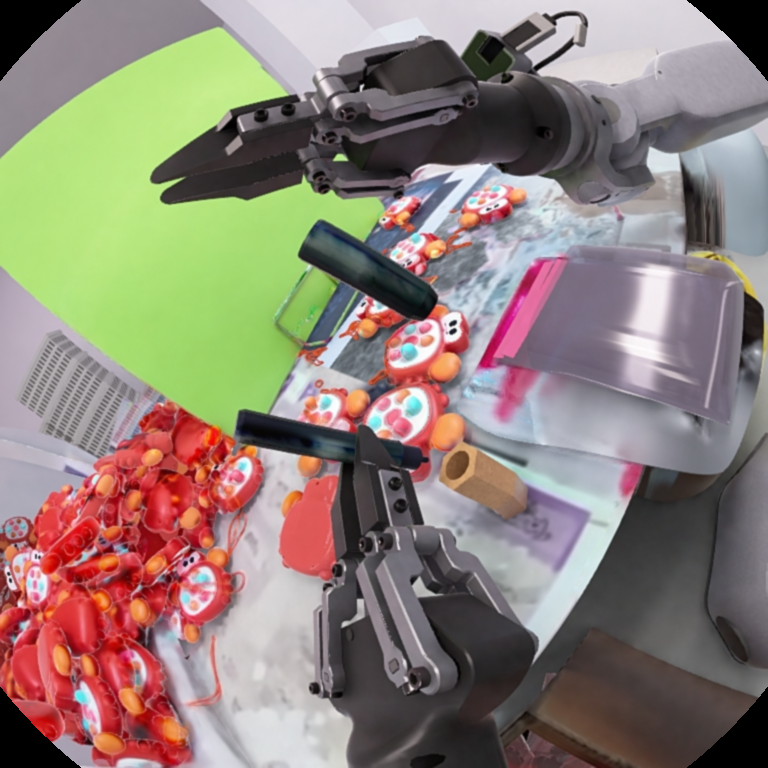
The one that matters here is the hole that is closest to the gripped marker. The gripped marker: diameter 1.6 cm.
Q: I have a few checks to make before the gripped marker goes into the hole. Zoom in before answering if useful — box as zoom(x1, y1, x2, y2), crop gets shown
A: zoom(300, 370, 480, 550)
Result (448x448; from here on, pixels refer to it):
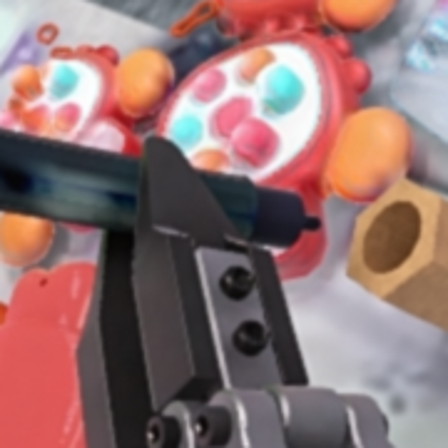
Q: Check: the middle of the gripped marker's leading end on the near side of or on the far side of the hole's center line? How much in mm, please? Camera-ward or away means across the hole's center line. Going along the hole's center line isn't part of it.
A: far side, 1 mm
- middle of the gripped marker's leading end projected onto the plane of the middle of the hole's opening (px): [379, 255]
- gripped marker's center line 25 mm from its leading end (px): [221, 209]
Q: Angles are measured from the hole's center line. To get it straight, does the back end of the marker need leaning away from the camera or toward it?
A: Away from the camera
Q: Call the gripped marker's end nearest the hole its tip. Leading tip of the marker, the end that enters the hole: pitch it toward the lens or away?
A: Toward the lens
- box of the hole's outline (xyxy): [362, 200, 421, 273]
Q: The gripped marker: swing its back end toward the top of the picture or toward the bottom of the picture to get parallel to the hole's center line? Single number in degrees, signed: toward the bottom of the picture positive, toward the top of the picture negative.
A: -15.9
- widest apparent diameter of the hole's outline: 81 px
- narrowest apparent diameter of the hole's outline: 50 px
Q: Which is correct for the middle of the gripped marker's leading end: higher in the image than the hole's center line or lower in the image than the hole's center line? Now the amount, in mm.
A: lower, 5 mm
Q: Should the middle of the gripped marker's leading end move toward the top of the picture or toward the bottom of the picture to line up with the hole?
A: up
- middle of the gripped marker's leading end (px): [320, 224]
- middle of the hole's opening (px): [391, 236]
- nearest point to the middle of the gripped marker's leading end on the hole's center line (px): [333, 204]
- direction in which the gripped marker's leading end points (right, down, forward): [0.87, 0.24, 0.44]
